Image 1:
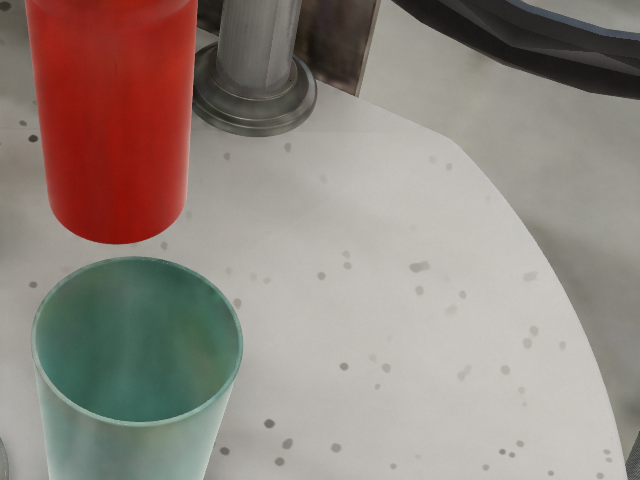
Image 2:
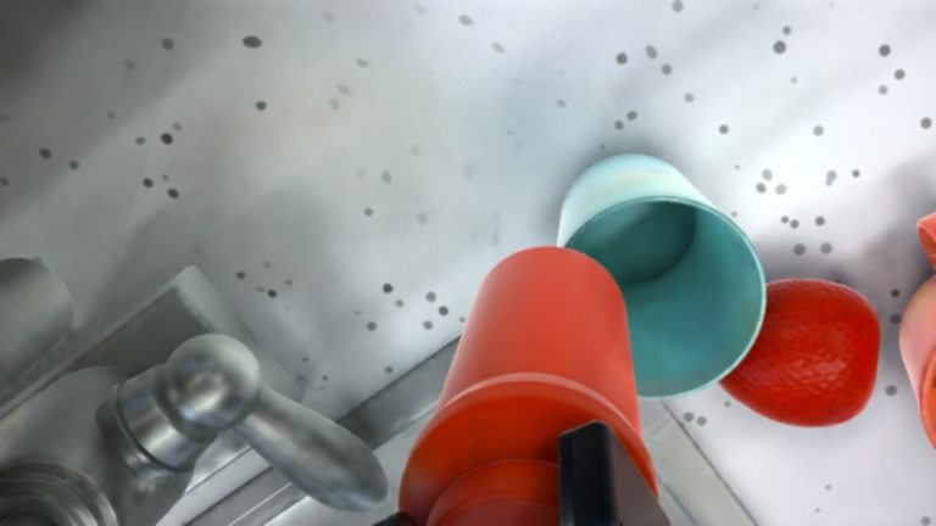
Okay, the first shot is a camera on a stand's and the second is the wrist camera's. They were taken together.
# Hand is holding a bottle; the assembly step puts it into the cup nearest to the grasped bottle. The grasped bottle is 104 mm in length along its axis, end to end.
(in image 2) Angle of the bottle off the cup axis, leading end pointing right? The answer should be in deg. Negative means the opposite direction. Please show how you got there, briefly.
Leading end at [549, 315]
50 mm back along its center line: [536, 434]
If it were straight, that would be at [556, 423]
The difference has a component of 21.7 px left
At about 6.17 px/mm, that's 21.7 / 6.17 = 3.5 mm
Its tail end leans asin(3.5 / 50) = 4° that way, so its leading end points right
So: +4
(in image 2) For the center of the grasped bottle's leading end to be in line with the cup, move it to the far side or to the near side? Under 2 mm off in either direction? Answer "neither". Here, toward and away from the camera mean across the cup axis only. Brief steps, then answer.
Image 2: leading end at [549, 315], cup at [656, 301]
Image 1: leading end at [118, 197], cup at [138, 336]
Let g be the gap along the axis, d the offset away from image 2's camera, and s the offset to the right in image 2
s ≈ -22.7 mm
In image 2 it looks -3.9 mm out along the axis: 0.35 g + 0.93 d + 0.12 s = -3.9
In image 1 it looks 31.0 mm out along the axis: 0.6 g - 0.51 d - 0.62 s = 31.0
Solving: g = 20.6 mm, d = -9.0 mm
So: Far side
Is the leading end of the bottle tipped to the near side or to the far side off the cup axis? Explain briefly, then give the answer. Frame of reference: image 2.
Leading end at [549, 315]
50 mm back along its center line: [536, 434]
If it were straight, that would be at [556, 423]
The difference has a component of 7.9 px to the far side
At about 5.63 px/mm, that's 7.9 / 5.63 = 1.4 mm
Its tail end leans asin(1.4 / 50) = 2° that way, so its leading end points to the near side
So: Near side
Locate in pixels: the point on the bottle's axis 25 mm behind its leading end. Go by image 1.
[115, 116]
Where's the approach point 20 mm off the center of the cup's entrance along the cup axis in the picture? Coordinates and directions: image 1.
[143, 281]
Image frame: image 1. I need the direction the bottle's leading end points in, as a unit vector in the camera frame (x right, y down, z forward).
[-0.08, 0.68, 0.73]
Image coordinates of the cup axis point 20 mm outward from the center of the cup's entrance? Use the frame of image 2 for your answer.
[667, 334]
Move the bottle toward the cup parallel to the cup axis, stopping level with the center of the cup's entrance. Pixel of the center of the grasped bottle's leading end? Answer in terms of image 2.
[547, 283]
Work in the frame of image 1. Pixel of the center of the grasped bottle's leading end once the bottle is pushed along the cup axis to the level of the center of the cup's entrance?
[114, 255]
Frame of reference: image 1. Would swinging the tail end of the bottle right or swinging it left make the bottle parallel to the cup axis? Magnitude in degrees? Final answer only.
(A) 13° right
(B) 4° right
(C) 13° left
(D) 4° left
B
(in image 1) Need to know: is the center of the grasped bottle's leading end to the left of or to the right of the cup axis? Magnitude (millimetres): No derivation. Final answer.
Left, 7.0 mm
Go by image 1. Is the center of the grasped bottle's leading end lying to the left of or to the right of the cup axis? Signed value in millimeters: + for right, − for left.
-7.0
